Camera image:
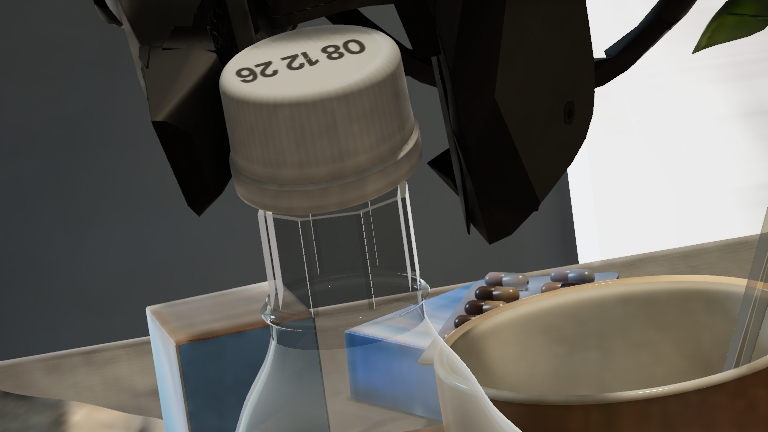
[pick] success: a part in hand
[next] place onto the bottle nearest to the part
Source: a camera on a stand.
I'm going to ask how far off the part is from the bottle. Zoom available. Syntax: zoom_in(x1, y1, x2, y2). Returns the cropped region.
zoom_in(160, 0, 450, 290)
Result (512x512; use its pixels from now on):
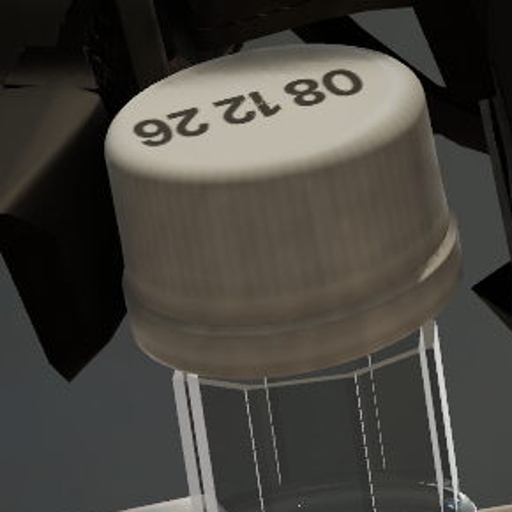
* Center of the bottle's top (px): (304, 349)
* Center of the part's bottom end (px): (298, 305)
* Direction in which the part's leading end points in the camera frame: [0.16, 0.89, 0.44]
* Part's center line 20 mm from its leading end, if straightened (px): (269, 100)
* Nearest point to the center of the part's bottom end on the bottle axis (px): (298, 301)
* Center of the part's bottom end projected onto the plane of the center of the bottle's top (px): (305, 353)

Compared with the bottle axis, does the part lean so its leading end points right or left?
Right

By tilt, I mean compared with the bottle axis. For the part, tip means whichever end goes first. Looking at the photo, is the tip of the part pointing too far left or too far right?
It's pointing too far right.

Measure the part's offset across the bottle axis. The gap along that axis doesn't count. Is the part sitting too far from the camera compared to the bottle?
No

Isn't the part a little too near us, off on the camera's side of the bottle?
Yes

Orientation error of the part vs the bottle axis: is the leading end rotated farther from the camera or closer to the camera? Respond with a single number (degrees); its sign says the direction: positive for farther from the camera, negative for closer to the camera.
11

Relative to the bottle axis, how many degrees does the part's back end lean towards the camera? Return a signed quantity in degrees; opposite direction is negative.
11
